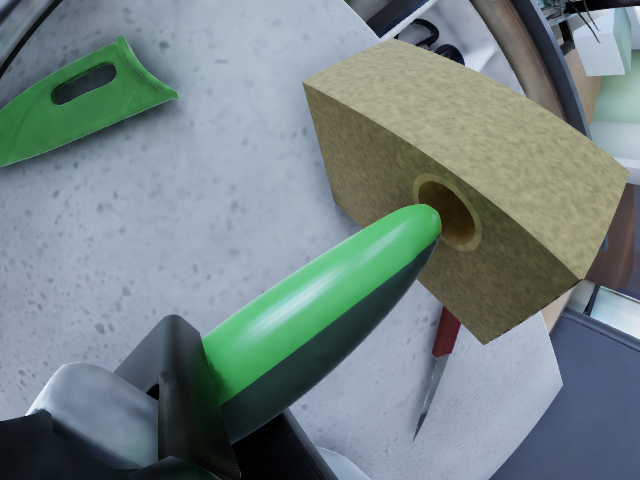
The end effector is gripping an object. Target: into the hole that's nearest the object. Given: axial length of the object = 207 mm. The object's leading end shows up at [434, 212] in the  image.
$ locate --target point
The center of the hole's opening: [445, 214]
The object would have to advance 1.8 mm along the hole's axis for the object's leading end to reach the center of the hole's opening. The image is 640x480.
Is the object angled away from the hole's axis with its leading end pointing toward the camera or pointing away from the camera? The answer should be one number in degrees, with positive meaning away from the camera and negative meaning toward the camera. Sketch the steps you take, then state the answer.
If it were straight, the object would be seen about 60° from end-on
It's seen about 61° from end-on
Its back end leans 61 - 60 = 1° away from the camera, so its leading end points toward the camera
=> -1
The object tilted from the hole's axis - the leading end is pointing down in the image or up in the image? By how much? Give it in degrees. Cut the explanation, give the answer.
up, 2 deg
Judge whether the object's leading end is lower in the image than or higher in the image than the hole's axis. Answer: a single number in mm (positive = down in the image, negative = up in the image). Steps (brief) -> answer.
Leading end at [434, 212], hole at [445, 214]
Gap along the axis ≈ 1.8 mm
Pushed straight in, it lands at [439, 207]
Its miss has a component of 9.0 px up in the image
Scale that way ≈ 4.78 px/mm
Offset = 9.0 / 4.78 = 1.9 mm
=> -1.9
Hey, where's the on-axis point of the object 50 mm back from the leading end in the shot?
[242, 377]
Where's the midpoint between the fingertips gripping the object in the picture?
[197, 390]
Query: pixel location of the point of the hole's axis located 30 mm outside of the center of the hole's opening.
[334, 310]
